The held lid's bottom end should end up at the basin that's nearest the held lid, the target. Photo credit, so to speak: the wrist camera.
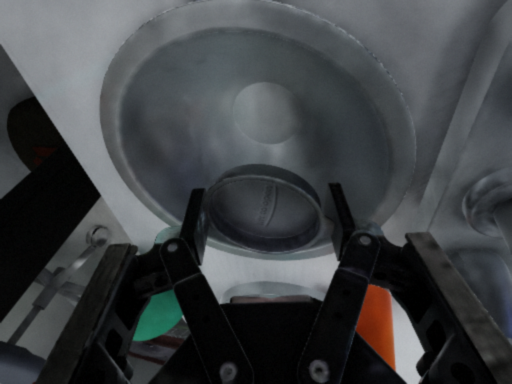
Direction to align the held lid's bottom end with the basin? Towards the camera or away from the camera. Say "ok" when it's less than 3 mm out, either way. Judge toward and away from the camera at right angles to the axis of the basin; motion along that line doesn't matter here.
Towards
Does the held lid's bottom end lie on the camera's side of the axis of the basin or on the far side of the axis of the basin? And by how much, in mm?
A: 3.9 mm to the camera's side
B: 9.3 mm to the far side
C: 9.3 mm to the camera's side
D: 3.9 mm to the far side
B
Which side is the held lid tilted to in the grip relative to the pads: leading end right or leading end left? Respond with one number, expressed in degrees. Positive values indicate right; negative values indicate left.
+10.8
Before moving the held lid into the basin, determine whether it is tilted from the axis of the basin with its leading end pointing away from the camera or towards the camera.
Towards
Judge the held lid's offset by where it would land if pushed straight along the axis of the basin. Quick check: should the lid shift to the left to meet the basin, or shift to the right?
It should shift to the left.
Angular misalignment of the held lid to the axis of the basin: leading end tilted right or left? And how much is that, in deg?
Left, 0.9°
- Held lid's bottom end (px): (264, 205)
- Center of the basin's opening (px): (246, 175)
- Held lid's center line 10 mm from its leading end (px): (261, 219)
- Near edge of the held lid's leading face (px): (278, 166)
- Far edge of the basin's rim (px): (229, 247)
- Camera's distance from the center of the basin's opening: 16.2 cm
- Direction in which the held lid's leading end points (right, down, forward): [0.19, -0.72, 0.67]
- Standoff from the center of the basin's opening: 9.0 mm
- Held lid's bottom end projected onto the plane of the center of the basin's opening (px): (267, 194)
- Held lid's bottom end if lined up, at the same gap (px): (242, 187)
